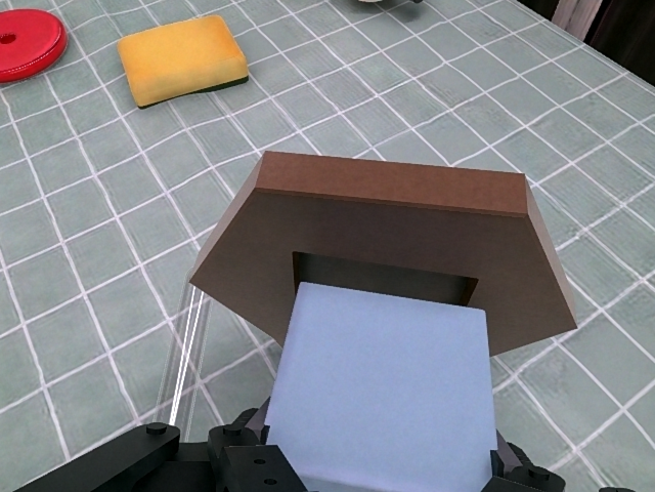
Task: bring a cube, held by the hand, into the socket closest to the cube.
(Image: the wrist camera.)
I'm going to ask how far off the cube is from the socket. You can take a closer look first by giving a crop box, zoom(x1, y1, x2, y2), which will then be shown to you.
zoom(240, 102, 630, 492)
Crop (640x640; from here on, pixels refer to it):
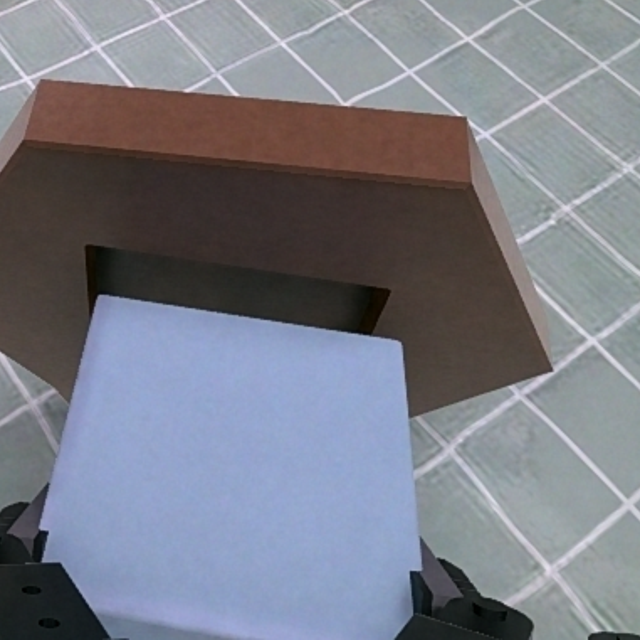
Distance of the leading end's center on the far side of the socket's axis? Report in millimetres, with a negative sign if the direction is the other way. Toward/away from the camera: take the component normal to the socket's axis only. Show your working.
Leading end at (231, 404), socket at (221, 333)
Gap along the axis ≈ 16.7 mm
Pushed straight in, it lands at (236, 343)
Its miss has a component of 7.6 px away from the camera
Scale that way ≈ 1.7 px/mm
Offset = 7.6 / 1.7 = 4.5 mm
=> 4.5
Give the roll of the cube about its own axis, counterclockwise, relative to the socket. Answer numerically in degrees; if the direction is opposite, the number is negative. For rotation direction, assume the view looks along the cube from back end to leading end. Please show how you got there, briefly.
Across its leading end, its midline runs from (91, 387) to (376, 421)
Matched to the socket, that would run from (91, 385) to (376, 423)
So it's rolled about 1° counterclockwise
=> 1
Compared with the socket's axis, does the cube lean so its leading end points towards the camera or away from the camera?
away
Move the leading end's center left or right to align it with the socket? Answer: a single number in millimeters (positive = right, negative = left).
-4.2
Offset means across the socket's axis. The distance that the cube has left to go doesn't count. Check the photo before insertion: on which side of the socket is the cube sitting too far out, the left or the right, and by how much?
The right, 4.2 mm
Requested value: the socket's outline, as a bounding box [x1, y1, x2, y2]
[68, 243, 397, 404]
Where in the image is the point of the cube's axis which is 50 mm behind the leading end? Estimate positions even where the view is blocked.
(212, 606)
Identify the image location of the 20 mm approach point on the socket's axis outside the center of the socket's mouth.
(213, 408)
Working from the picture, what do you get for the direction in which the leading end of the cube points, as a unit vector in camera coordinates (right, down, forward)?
[0.16, -0.68, 0.72]
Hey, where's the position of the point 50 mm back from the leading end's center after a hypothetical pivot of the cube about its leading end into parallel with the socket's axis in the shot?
(210, 623)
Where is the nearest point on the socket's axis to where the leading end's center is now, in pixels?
(214, 395)
